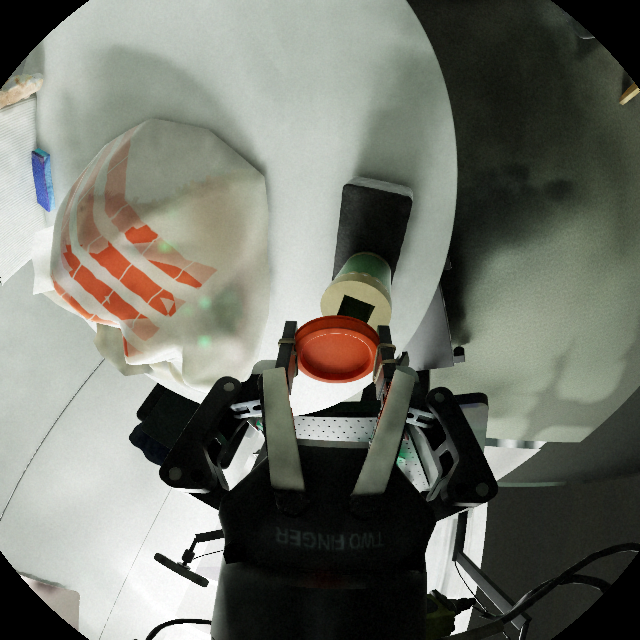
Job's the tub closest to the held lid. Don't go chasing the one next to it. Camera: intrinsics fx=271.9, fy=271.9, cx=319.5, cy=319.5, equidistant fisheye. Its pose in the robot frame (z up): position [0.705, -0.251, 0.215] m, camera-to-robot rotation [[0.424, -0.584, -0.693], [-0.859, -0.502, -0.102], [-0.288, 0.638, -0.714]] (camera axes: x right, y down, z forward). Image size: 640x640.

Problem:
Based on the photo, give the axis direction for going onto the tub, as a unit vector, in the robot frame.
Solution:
[0.00, 0.00, -1.00]
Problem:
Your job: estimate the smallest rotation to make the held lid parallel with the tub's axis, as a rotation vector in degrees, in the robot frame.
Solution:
[-12, -6, 0]
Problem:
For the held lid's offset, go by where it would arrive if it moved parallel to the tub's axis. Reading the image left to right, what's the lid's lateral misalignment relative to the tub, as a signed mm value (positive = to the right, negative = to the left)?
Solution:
-3.7 mm
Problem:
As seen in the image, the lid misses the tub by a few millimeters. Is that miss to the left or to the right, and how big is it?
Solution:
To the left, 3.7 mm
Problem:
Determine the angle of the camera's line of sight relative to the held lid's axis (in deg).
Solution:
48°
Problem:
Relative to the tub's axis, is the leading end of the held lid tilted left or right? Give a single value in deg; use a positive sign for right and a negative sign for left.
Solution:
-13
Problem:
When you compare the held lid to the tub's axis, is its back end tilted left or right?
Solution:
right
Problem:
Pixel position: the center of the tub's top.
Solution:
[354, 312]
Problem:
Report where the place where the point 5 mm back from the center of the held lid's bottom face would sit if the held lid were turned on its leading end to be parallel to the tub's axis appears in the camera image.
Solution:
[334, 355]
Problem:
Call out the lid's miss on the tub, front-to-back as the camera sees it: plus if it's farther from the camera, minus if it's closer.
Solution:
+5.7 mm
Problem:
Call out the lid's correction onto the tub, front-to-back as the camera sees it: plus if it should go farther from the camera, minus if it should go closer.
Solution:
-5.7 mm
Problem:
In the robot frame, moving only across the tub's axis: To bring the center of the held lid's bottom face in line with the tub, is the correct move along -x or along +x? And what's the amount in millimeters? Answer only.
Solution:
+x, 6.5 mm
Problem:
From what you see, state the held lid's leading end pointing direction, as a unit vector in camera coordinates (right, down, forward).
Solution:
[0.06, -0.67, 0.74]
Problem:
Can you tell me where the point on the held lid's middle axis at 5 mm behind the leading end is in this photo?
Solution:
[336, 355]
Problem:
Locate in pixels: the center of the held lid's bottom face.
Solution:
[336, 349]
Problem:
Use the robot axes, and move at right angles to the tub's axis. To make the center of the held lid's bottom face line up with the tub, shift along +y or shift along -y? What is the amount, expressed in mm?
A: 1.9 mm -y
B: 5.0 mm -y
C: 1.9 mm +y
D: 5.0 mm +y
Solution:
A
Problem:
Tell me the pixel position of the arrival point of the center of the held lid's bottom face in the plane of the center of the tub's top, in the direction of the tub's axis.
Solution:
[347, 316]
